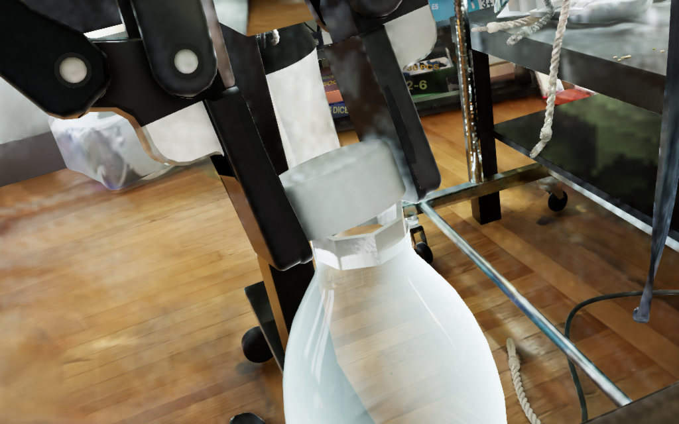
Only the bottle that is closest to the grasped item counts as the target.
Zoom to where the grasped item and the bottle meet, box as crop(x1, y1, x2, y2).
crop(220, 110, 480, 370)
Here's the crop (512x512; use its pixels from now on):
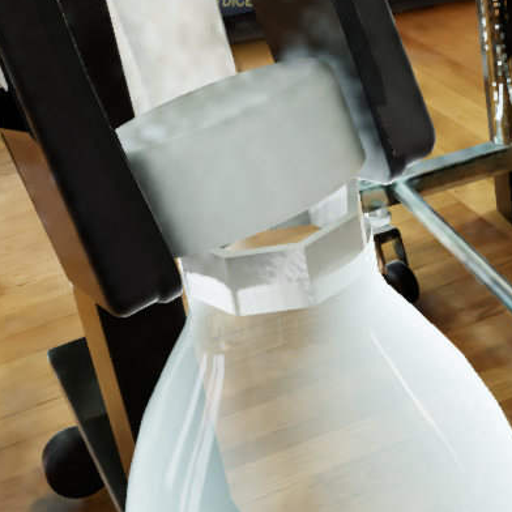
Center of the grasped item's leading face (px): (243, 202)
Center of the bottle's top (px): (267, 208)
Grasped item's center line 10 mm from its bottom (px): (210, 121)
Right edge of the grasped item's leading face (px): (366, 154)
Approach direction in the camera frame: [0.19, 0.88, 0.43]
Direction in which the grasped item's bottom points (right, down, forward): [0.37, 0.90, 0.24]
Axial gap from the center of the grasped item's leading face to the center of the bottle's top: 8.8 mm
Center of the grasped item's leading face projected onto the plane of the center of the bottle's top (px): (257, 269)
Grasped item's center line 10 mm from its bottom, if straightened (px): (225, 121)
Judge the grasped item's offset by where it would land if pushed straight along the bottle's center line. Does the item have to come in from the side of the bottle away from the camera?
No
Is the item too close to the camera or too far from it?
Too close
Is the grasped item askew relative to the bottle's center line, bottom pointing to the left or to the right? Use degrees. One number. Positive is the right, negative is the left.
10
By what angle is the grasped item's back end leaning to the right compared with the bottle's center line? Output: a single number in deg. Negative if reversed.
-10
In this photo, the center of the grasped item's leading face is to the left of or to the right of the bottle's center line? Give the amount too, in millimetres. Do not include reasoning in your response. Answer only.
Left, 2.7 mm
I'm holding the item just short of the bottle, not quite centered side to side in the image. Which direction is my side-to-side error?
Leftward.
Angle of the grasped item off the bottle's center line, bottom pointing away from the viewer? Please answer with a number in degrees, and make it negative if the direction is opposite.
-11
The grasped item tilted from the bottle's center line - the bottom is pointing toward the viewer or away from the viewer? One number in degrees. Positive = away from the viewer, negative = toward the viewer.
-11
